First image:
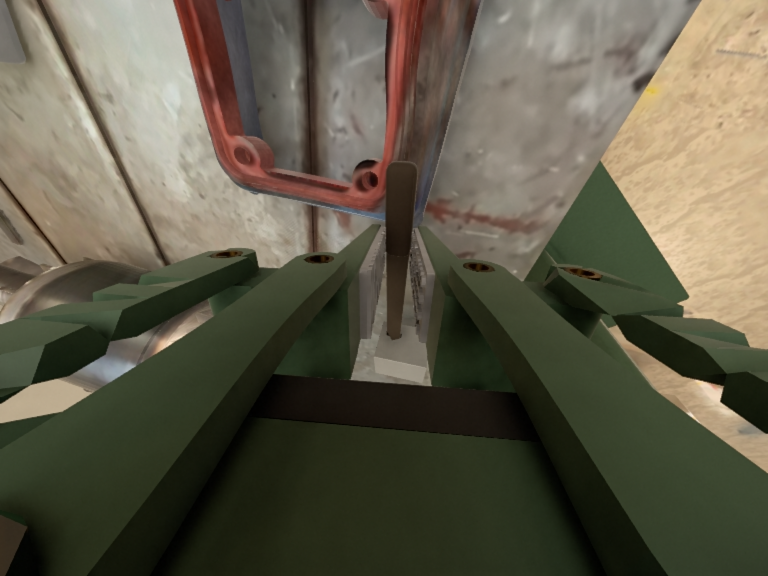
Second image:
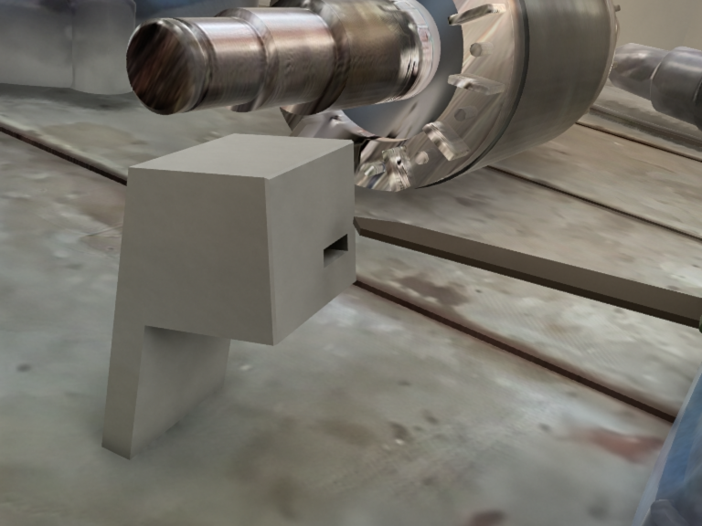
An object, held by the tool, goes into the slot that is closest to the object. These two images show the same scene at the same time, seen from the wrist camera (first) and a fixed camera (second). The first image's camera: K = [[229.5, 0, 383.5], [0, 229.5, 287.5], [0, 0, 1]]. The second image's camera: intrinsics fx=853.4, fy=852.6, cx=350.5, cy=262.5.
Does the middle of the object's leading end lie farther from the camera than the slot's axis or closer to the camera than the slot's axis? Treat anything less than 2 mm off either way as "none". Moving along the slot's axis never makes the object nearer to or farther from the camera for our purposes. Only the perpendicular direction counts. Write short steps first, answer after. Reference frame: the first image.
The first image: leading end at (393,339), slot at (393,334)
The second image: leading end at (351,220), slot at (336,250)
Let g be the gap along the axis, d the offset away from the first image's camera, and s the offset to the right in the first image
s ≈ -0.5 mm
In the first image it looks -4.1 mm out along the axis: 0.5 g + 0.87 d = -4.1
In the second image it looks 2.6 mm out along the axis: 0.92 g + 0.19 d - 0.35 s = 2.6
Solving: g = 4.1 mm, d = -7.1 mm
Answer: Closer
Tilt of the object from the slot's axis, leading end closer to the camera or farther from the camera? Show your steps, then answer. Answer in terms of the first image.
Leading end at (393,339)
50 mm back along its center line: (395,289)
If it were straight, that would be at (393,299)
The difference has a component of 10.2 px farther from the camera
At about 1.24 px/mm, that's 10.2 / 1.24 = 8.2 mm
Its back end leans asin(8.2 / 50) = 9° that way, so its leading end points closer to the camera
Answer: Closer
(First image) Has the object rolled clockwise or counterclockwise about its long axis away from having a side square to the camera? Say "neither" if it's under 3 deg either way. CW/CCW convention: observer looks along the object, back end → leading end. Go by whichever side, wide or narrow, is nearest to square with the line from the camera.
Clockwise
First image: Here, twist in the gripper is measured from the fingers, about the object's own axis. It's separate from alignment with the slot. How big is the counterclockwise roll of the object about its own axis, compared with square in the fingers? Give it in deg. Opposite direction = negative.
-9
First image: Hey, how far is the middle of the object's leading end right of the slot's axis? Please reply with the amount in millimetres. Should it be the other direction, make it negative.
-0.5
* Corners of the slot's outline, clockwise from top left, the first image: (386,330), (402,333), (401,338), (385,335)
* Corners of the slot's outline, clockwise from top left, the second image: (323,249), (347,233), (347,251), (323,268)
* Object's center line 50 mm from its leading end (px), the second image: (589,283)
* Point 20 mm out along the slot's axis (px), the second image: (424,260)
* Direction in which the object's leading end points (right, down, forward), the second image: [-0.91, -0.26, 0.31]
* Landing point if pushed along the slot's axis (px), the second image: (333,219)
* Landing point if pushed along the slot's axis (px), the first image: (392,342)
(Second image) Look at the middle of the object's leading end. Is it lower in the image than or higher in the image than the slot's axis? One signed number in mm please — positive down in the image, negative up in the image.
-6.6
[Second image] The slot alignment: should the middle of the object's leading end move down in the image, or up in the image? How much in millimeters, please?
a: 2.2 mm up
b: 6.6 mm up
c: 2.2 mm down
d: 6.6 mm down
d
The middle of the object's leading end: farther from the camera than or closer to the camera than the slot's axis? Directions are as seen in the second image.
Closer
